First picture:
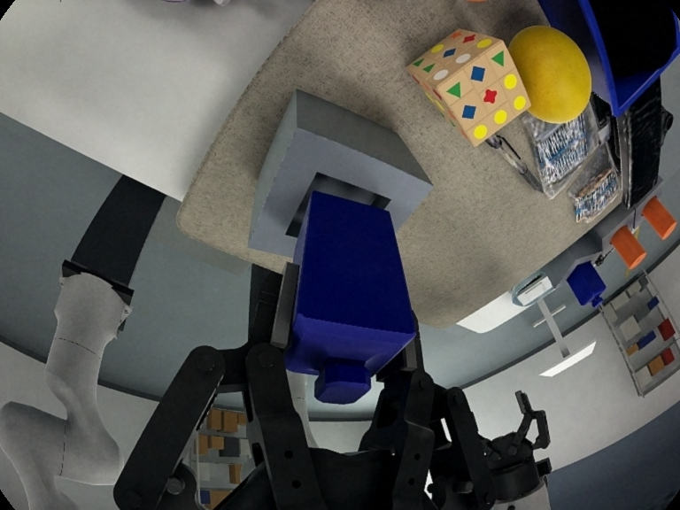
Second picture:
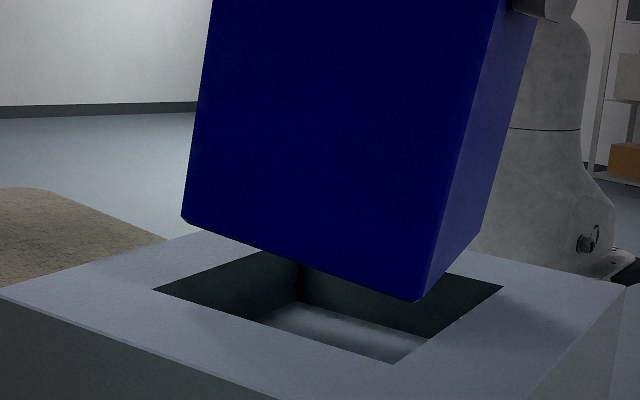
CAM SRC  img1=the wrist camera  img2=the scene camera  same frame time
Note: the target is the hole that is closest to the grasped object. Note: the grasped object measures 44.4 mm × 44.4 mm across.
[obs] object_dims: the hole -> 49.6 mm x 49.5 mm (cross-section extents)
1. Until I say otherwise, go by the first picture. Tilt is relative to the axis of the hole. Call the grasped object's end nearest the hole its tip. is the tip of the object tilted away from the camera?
yes
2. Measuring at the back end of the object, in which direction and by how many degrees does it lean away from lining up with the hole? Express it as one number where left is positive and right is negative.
+6.6°
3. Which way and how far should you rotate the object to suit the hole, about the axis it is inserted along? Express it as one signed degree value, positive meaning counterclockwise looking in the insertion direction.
-9.1°
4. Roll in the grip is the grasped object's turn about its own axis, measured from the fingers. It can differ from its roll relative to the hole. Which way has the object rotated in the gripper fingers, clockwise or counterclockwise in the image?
Counterclockwise
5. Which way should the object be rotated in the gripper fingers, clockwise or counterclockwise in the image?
Clockwise
